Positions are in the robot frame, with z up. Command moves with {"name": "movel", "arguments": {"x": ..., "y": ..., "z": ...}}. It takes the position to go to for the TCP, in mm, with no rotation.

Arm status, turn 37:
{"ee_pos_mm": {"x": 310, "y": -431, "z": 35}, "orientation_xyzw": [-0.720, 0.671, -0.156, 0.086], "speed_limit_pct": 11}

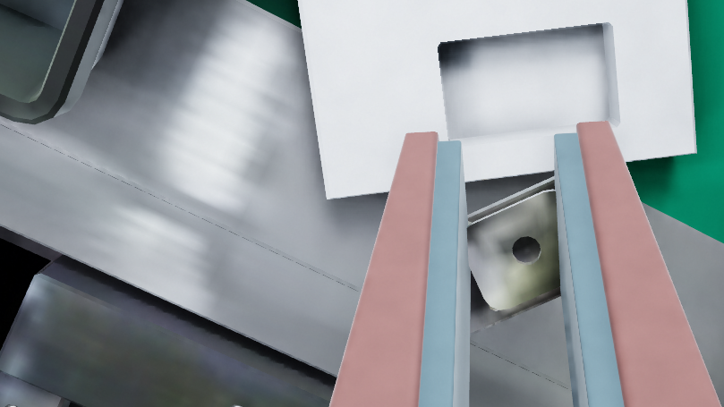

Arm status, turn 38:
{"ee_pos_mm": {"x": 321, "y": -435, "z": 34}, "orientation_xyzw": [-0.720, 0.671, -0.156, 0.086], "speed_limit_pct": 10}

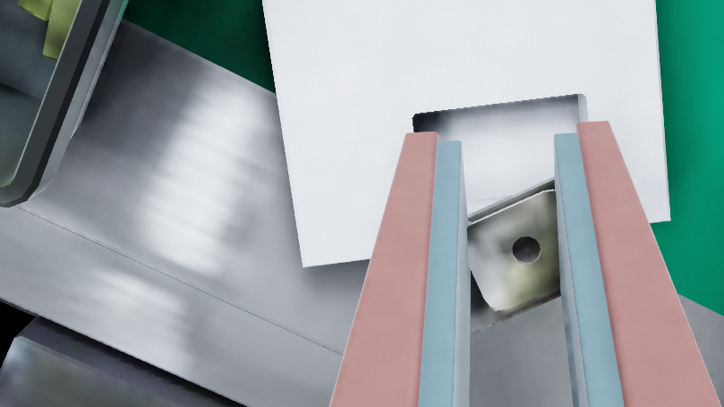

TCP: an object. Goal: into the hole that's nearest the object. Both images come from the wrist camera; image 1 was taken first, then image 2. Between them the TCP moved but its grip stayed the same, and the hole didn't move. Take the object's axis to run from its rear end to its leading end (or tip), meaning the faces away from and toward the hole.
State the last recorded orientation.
[-0.720, 0.671, -0.156, 0.086]

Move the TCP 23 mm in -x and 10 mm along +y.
{"name": "movel", "arguments": {"x": 298, "y": -425, "z": 34}}
